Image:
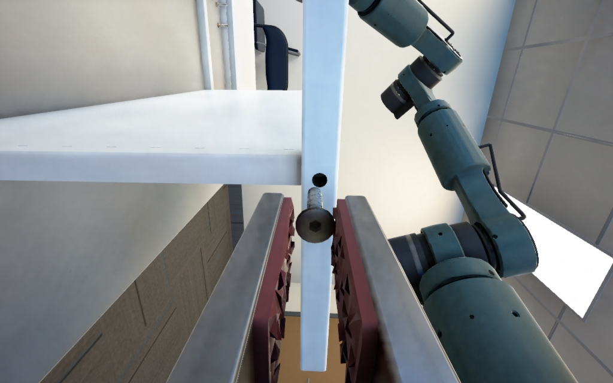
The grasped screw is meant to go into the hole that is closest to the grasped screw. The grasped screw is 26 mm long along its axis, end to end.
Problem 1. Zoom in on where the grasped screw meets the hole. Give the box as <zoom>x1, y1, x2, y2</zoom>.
<zoom>250, 140, 360, 250</zoom>
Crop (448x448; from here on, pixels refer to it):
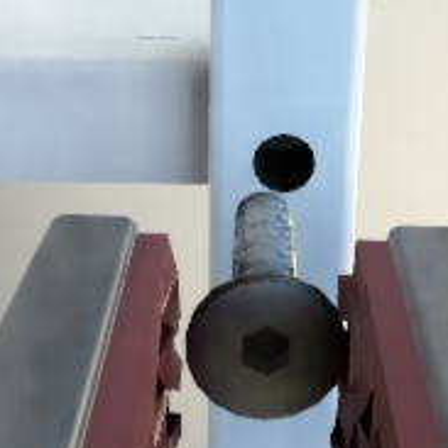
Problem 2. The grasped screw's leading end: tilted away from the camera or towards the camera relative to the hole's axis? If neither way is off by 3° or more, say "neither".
away
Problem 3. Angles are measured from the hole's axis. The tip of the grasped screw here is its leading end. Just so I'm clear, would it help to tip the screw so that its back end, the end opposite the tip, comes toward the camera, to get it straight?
No
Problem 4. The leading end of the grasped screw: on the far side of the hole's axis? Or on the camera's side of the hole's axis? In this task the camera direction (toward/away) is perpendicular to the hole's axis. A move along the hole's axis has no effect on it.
camera's side
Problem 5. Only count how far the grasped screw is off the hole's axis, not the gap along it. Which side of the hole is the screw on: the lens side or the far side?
the lens side
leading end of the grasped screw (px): (263, 215)
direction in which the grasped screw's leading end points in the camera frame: [0.02, -0.33, 0.94]
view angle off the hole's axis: 21°
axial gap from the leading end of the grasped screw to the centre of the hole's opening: 20 mm
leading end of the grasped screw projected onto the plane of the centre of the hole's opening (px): (264, 137)
